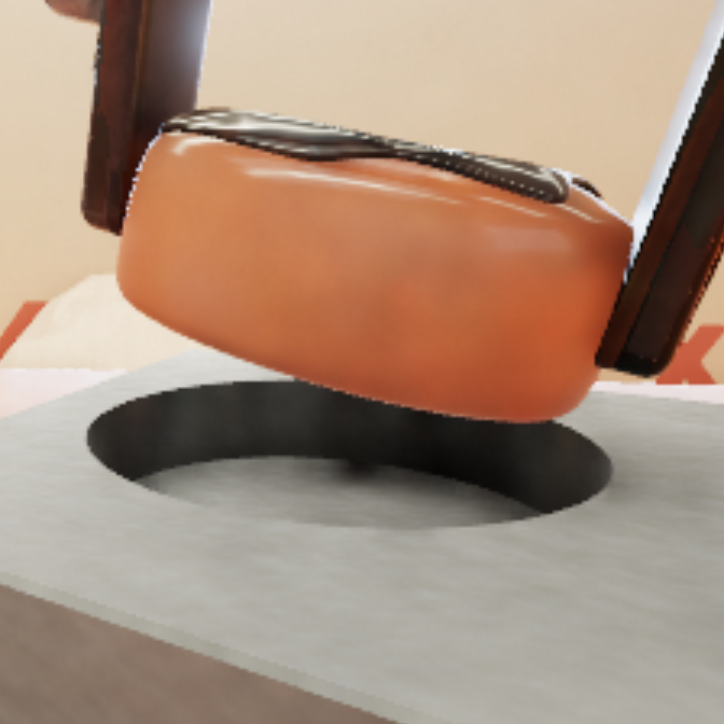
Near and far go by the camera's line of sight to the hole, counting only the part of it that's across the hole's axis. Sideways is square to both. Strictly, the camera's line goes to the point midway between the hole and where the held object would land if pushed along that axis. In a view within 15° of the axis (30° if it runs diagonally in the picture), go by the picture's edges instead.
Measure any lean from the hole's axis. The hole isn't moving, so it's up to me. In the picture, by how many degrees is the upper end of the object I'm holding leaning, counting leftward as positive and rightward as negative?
-15°
